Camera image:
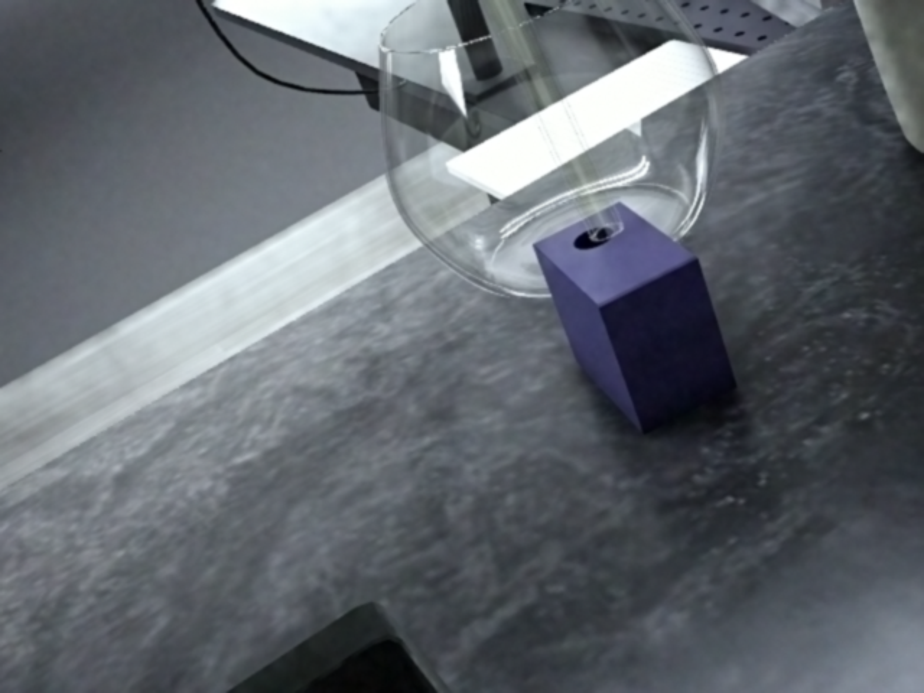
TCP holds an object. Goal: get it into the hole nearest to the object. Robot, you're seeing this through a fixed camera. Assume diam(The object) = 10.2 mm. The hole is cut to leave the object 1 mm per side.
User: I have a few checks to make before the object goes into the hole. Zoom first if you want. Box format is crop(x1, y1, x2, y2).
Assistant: crop(510, 120, 690, 300)
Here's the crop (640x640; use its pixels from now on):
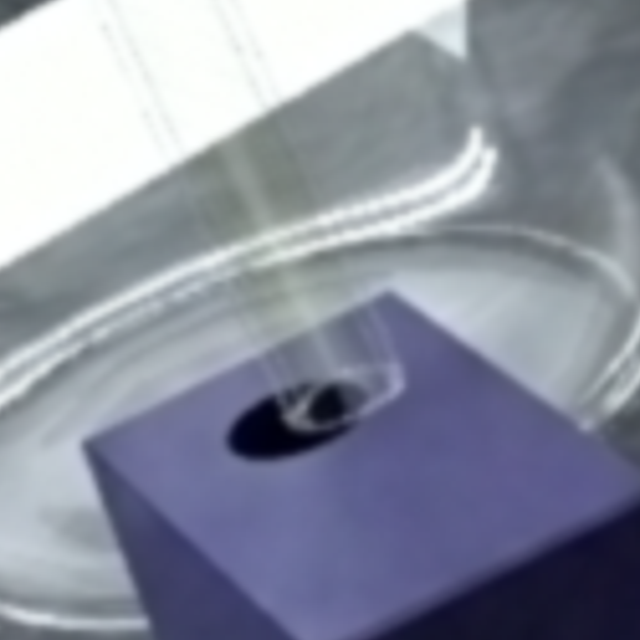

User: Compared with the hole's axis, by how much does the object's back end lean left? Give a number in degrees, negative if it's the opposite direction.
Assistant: 5

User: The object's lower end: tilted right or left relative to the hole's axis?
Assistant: Right

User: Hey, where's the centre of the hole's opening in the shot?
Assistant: [297, 419]

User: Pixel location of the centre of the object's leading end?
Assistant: [347, 399]

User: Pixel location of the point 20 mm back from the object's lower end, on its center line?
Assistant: [249, 187]

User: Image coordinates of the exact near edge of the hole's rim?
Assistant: [308, 451]

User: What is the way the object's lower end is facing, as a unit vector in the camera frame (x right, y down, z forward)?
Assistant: [0.44, 0.80, 0.41]

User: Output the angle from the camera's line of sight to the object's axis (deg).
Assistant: 67

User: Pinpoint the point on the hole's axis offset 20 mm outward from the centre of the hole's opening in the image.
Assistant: [223, 206]

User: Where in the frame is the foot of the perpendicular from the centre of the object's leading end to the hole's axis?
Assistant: [292, 405]

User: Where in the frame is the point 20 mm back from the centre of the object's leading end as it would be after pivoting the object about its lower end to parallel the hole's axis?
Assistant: [273, 183]

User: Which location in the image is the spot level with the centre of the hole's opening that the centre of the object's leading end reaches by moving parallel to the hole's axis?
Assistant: [352, 413]
